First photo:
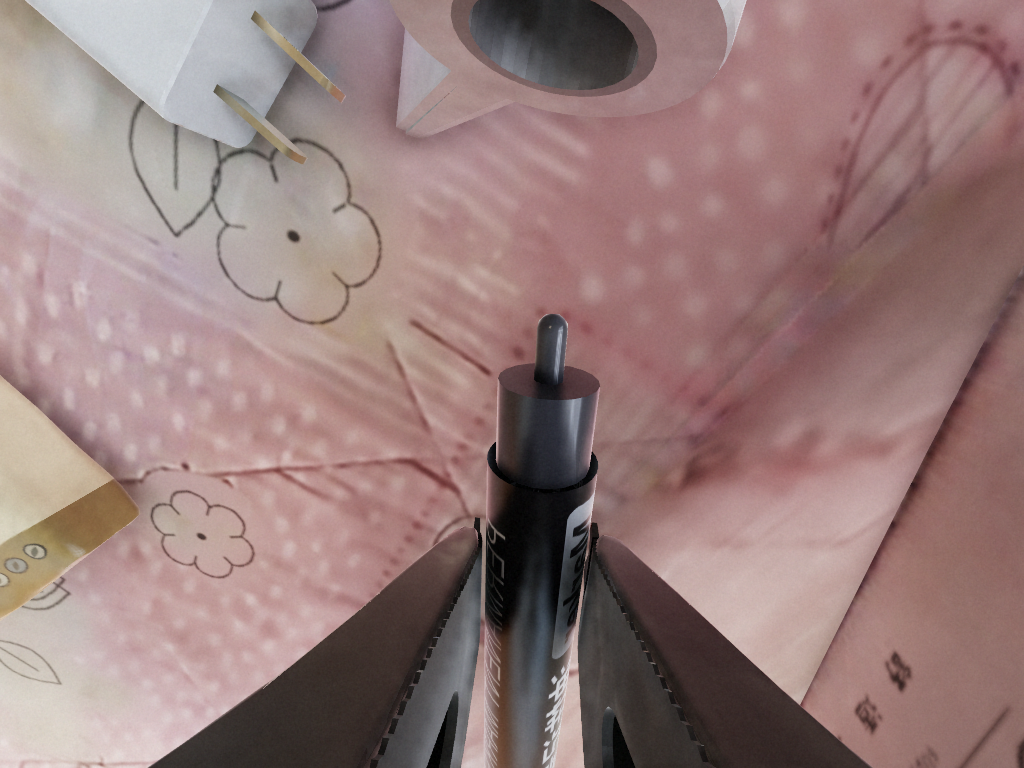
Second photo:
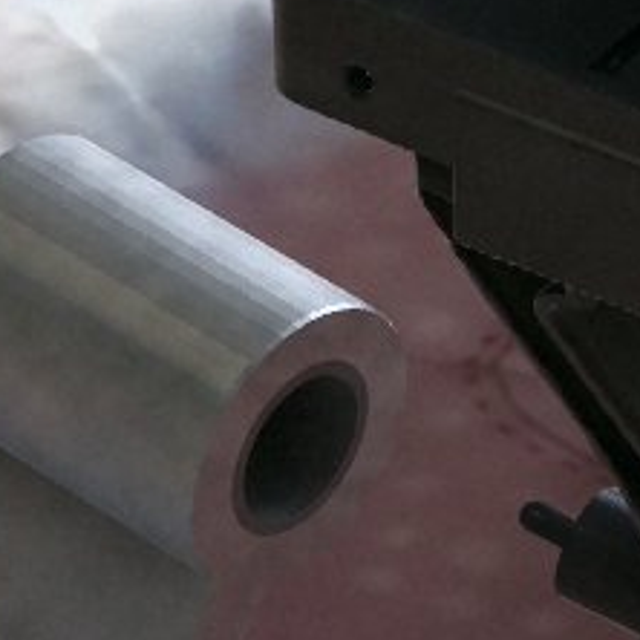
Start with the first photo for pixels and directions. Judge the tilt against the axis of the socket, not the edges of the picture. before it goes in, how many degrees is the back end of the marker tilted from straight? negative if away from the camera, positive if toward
-4.0°
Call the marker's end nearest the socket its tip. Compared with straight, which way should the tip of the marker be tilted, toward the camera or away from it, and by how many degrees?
Away from the camera, 4.0°
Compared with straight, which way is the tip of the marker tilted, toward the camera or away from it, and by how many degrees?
Toward the camera, 4.0°
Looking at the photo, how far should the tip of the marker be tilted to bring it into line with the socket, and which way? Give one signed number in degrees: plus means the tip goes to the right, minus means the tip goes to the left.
9.3°
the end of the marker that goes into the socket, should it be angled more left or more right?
right
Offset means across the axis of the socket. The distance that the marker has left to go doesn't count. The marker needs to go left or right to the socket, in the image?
Left
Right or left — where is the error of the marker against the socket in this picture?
Right
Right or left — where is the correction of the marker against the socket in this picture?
Left
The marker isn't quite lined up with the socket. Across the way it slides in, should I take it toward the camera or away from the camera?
away
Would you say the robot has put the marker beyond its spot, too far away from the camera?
No
